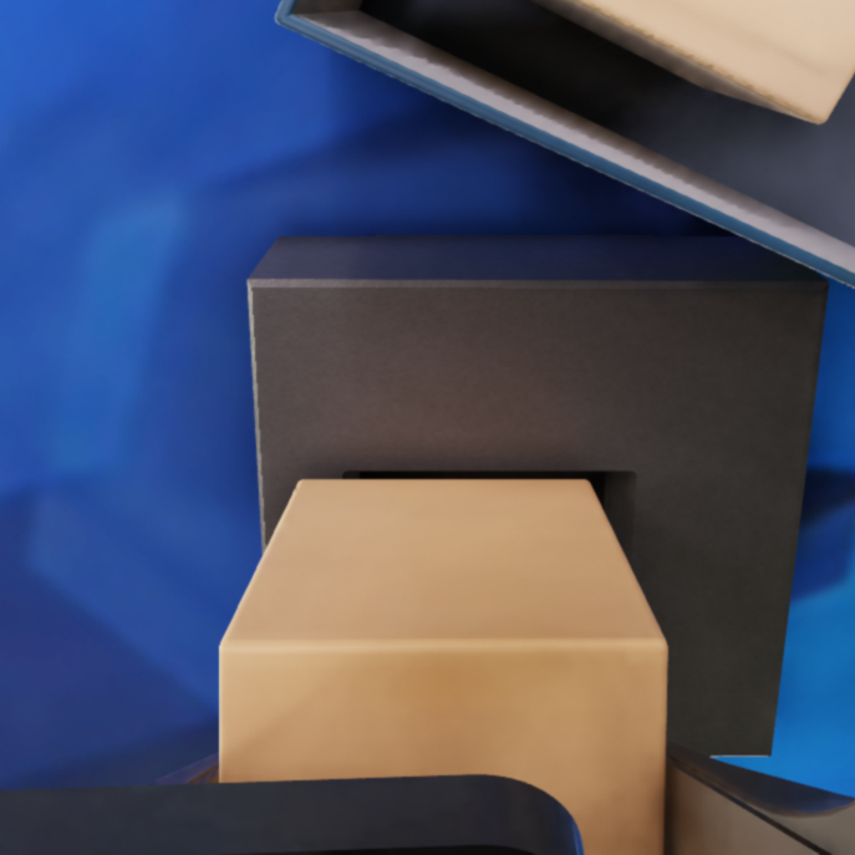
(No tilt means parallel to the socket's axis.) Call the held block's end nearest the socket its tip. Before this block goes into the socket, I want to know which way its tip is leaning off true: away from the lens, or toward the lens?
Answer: Away from the lens
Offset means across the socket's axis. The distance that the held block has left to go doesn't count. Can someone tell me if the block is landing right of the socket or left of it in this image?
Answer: It's landing left of it.
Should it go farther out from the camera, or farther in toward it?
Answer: Farther out from the camera, 3.8 mm.
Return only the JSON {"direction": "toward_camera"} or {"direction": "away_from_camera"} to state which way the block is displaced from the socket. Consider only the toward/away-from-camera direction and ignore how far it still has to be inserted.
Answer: {"direction": "toward_camera"}
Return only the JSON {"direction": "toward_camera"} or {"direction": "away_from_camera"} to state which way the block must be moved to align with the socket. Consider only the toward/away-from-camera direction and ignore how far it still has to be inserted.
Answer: {"direction": "away_from_camera"}
